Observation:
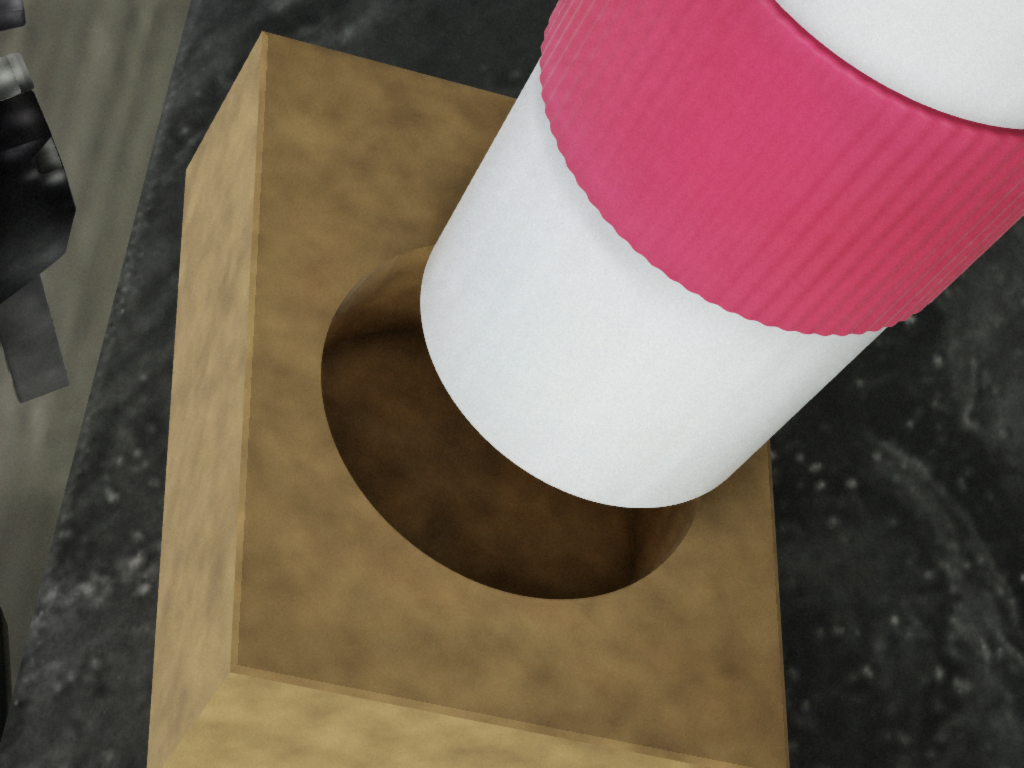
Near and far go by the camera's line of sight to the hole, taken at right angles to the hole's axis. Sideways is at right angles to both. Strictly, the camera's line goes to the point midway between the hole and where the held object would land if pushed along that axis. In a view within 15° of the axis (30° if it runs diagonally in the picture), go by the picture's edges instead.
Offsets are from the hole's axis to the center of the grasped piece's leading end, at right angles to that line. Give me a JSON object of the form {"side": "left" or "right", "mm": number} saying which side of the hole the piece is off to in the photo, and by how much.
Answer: {"side": "right", "mm": 3}

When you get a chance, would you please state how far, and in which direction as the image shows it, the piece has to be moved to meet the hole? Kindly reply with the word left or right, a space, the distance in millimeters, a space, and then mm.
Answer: left 3 mm

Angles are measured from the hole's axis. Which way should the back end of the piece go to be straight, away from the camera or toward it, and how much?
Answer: Toward the camera, 3.2 degrees.

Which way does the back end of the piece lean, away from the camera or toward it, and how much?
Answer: Away from the camera, 3.2 degrees.

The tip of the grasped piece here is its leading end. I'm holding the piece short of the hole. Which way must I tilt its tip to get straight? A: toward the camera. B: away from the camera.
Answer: B

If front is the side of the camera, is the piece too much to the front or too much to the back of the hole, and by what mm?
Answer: Too much to the back, 19 mm.
